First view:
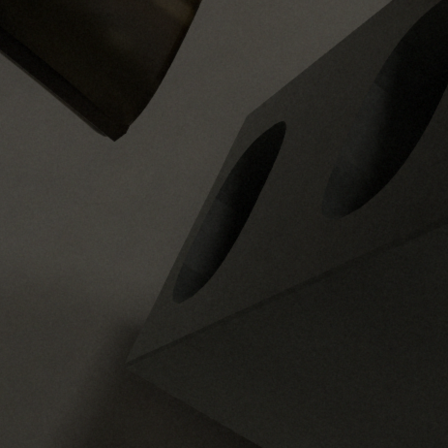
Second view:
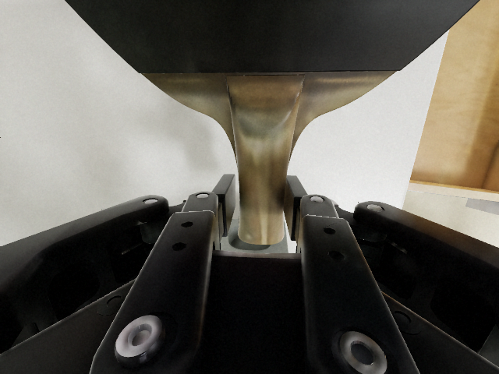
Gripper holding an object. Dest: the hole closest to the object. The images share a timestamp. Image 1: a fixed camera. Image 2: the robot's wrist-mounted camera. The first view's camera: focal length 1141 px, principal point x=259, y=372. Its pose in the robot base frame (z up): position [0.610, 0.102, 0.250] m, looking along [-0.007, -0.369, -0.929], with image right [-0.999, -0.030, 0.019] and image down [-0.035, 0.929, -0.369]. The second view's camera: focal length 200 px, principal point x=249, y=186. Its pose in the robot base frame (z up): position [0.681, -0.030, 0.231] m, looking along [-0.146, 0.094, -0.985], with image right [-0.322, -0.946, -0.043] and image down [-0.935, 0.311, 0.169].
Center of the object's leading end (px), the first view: x=162, y=58
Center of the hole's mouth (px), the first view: x=228, y=212
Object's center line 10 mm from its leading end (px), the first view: x=110, y=21
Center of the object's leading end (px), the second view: x=260, y=233
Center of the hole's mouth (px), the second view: x=250, y=236
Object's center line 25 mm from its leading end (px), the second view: x=261, y=209
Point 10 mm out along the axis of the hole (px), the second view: x=250, y=229
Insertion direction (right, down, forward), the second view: [-0.01, 0.79, 0.61]
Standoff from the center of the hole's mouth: 26 mm
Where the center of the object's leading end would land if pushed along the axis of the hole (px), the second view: x=259, y=254
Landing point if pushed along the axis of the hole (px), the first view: x=288, y=146
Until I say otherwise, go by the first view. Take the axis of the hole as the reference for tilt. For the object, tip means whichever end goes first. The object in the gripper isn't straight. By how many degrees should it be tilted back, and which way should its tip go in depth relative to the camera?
4°, tip toward the camera
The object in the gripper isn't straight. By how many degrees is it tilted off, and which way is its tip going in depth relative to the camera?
4°, tip away from the camera
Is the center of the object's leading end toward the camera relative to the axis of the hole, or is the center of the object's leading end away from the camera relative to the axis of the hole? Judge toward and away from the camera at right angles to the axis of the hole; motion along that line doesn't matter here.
Toward
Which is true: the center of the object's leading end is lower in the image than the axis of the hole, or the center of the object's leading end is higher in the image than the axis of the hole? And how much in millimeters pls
15 mm higher
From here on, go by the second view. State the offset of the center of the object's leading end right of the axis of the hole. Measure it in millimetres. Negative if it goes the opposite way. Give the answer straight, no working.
8
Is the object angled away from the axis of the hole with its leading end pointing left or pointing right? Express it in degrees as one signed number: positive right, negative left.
1
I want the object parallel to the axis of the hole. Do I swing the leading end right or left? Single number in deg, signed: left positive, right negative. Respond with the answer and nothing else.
1
